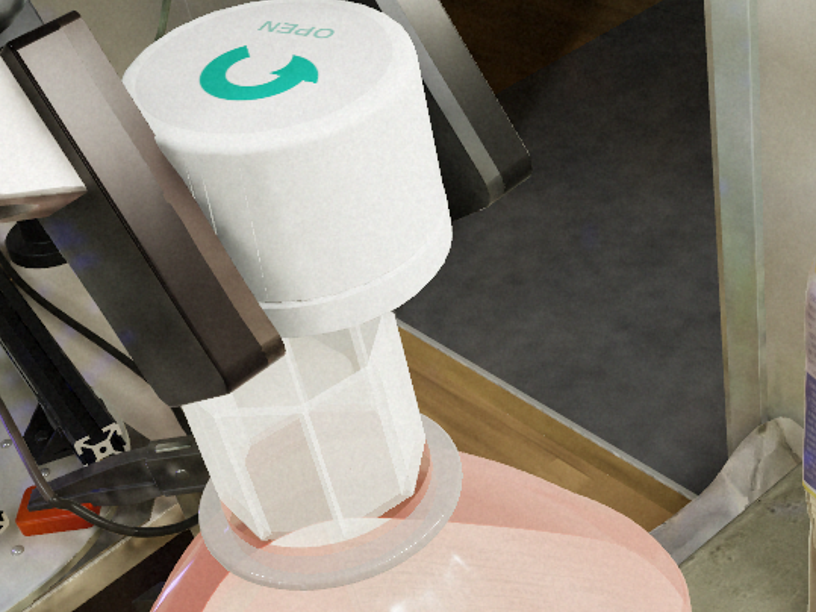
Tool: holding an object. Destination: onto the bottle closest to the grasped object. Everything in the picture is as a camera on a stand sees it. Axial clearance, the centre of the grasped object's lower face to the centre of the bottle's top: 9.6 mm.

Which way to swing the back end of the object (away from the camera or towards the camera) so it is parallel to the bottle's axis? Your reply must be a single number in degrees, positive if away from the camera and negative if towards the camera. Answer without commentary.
4
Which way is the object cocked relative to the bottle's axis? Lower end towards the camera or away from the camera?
Away
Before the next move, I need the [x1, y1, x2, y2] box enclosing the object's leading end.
[172, 170, 451, 340]
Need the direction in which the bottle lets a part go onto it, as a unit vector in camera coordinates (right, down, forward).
[0.12, 0.74, 0.67]
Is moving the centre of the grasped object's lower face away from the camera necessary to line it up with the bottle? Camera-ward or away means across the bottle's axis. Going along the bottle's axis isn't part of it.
No
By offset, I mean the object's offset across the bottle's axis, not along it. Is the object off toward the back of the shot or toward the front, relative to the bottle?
Toward the back
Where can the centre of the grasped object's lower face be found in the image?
(312, 249)
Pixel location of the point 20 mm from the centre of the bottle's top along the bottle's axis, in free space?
(234, 194)
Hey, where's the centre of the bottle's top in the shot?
(282, 345)
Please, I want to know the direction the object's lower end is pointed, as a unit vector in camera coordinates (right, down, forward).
[0.09, 0.70, 0.71]
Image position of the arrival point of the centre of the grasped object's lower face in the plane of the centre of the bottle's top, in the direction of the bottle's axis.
(331, 317)
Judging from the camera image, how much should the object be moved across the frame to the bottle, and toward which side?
6 mm toward the left
